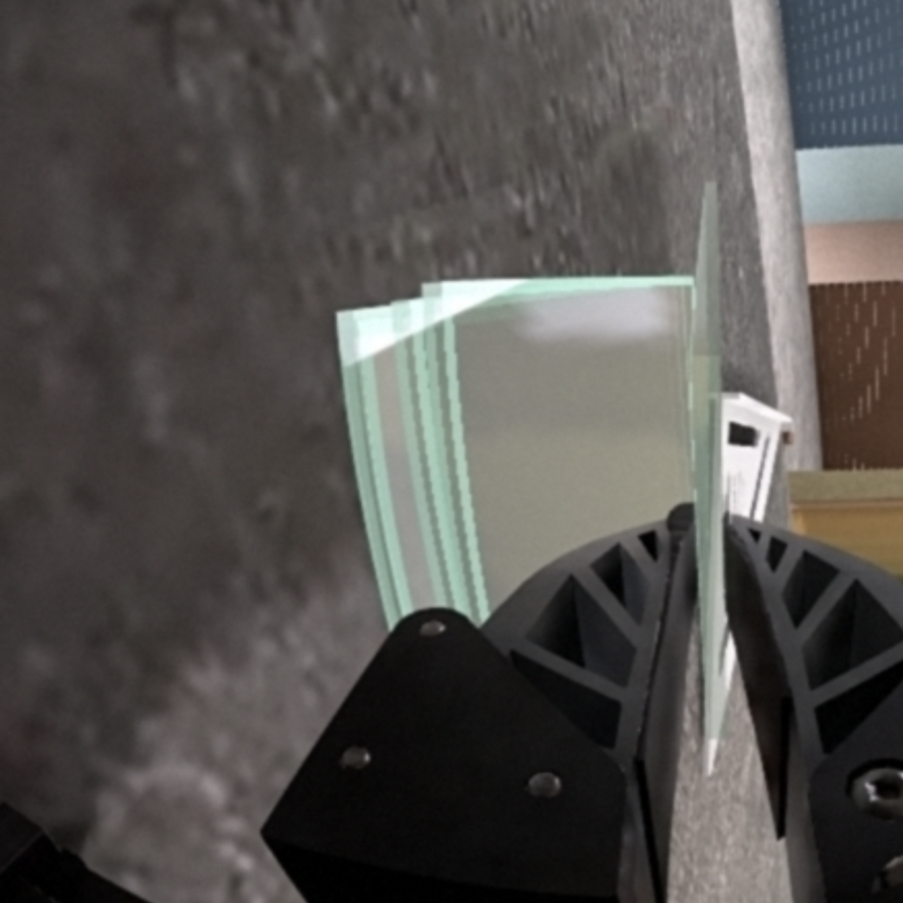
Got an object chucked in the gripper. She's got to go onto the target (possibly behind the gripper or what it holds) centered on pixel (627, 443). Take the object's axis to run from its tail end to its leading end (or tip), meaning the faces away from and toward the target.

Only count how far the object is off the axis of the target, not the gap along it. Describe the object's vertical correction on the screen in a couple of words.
Move it down
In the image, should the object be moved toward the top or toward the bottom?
Bottom
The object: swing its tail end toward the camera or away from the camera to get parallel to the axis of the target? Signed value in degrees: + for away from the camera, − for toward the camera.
-13
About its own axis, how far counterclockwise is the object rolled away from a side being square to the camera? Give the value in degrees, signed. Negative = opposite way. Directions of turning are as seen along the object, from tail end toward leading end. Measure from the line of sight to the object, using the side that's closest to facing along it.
26
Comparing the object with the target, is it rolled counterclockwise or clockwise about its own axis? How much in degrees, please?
counterclockwise, 17°
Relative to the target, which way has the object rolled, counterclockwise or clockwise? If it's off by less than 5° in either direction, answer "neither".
counterclockwise
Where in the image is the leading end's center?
x=703, y=392
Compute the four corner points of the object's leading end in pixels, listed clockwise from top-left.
x=705, y=180, x=708, y=404, x=708, y=749, x=689, y=356
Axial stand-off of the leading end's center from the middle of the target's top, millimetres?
21 mm
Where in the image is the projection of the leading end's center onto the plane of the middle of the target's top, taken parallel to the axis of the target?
x=627, y=394
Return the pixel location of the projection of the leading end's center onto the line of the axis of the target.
x=704, y=443
